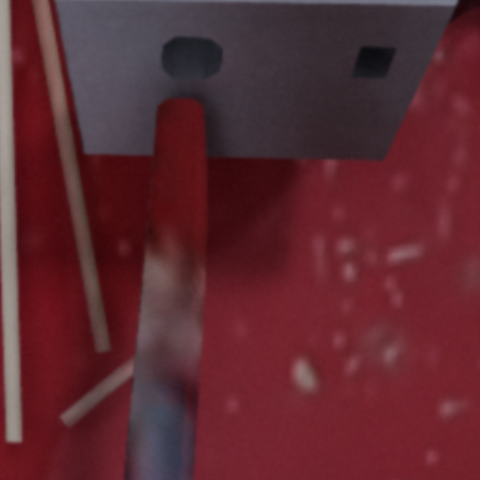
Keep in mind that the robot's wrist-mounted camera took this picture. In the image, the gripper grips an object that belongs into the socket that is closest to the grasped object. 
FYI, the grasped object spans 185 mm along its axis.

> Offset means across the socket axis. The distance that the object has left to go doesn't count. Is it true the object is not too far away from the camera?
No
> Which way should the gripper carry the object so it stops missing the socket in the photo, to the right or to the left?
It should carry it to the right.
